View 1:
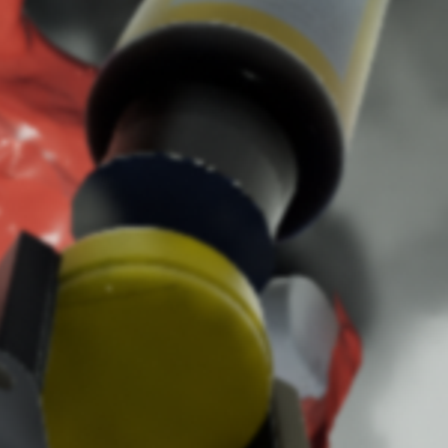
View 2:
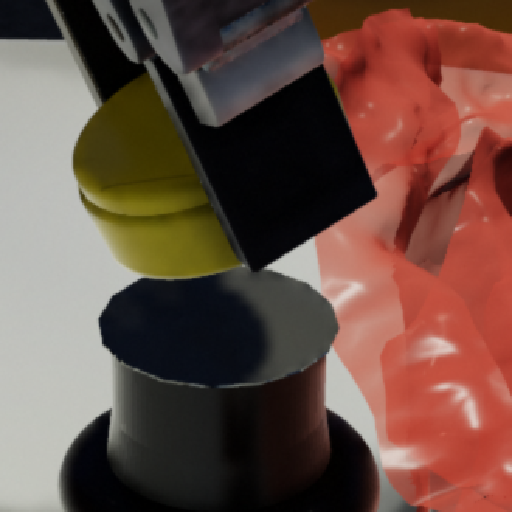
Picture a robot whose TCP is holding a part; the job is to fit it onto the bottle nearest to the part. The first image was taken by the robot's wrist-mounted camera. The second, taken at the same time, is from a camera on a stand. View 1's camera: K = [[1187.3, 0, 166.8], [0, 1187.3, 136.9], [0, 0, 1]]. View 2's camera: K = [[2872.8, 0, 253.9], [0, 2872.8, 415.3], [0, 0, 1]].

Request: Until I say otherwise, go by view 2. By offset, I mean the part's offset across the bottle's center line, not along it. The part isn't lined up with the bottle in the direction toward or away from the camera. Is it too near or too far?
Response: Too far
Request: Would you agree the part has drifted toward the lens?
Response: No
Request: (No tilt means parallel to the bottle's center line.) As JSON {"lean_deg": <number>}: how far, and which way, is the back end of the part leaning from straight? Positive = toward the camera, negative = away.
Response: {"lean_deg": 4}
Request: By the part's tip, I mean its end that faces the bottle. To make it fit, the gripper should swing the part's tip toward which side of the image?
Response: Left
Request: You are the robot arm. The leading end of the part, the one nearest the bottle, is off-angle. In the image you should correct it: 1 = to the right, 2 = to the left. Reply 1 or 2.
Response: 2
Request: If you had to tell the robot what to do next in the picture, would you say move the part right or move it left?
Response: I'd say move it left.
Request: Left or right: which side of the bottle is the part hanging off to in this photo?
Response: right
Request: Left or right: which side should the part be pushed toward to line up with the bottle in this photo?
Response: left
